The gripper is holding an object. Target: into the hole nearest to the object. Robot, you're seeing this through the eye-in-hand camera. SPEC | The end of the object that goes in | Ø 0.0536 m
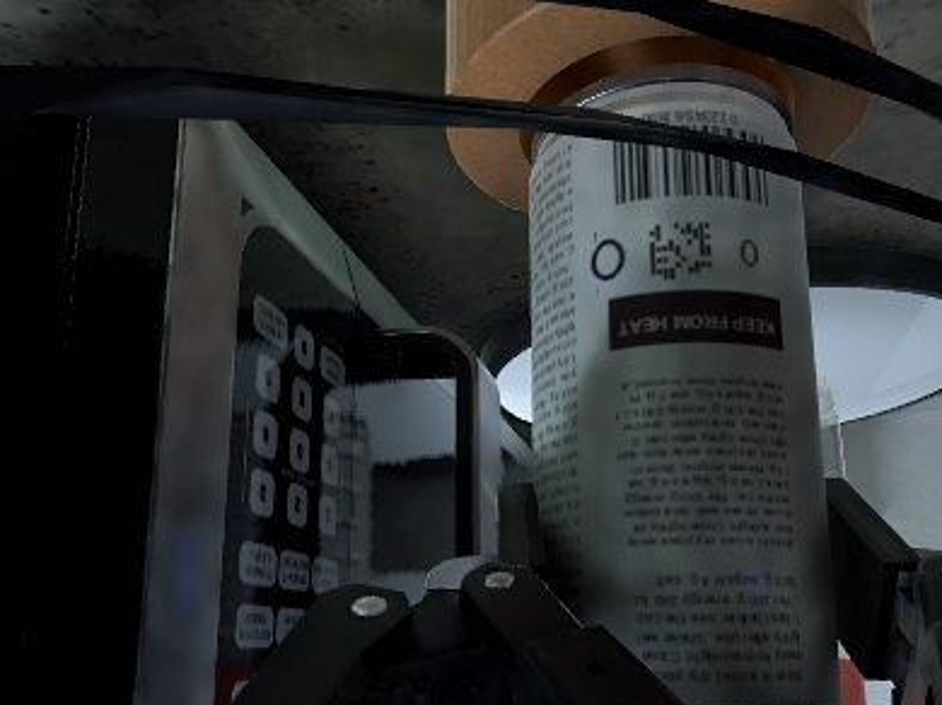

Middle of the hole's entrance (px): (653, 130)
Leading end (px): (658, 145)
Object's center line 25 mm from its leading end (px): (663, 258)
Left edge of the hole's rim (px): (520, 147)
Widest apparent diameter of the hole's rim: 279 px
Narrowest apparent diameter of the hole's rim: 160 px
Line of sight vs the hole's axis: 57°
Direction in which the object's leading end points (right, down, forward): [0.00, -0.98, 0.19]
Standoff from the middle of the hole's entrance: 5.6 mm
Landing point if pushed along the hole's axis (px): (657, 121)
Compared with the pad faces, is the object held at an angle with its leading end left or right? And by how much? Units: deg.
1° right
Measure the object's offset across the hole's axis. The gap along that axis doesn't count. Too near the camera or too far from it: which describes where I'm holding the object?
Too near the camera.
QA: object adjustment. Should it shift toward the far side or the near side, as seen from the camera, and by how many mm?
Far side, 3.1 mm
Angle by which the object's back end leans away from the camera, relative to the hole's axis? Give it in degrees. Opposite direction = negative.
1
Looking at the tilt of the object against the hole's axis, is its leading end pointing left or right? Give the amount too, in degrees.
1° right
